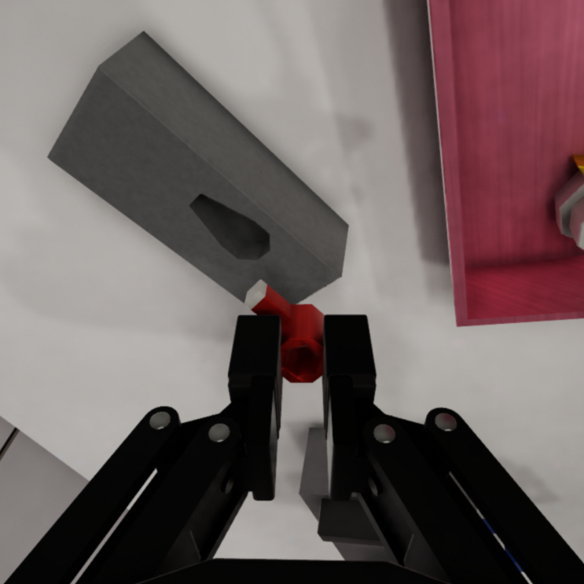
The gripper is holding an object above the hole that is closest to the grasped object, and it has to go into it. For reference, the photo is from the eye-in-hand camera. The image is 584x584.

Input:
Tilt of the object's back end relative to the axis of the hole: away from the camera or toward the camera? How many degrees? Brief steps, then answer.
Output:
If it were straight, the object would be seen about 49° from end-on
It's seen about 31° from end-on
Its back end leans 49 - 31 = 18° toward the camera, so its leading end points away from the camera
So: toward, 18°
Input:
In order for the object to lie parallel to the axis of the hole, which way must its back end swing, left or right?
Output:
left
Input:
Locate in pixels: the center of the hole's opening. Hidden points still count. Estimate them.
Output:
(230, 228)
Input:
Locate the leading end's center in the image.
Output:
(287, 313)
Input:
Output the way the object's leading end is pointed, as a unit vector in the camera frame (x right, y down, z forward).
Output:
[0.03, -0.49, 0.87]
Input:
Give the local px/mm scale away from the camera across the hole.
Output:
3.0
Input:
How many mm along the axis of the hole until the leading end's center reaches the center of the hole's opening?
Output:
19.2 mm
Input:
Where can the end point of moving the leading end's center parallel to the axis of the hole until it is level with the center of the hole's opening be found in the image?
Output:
(300, 260)
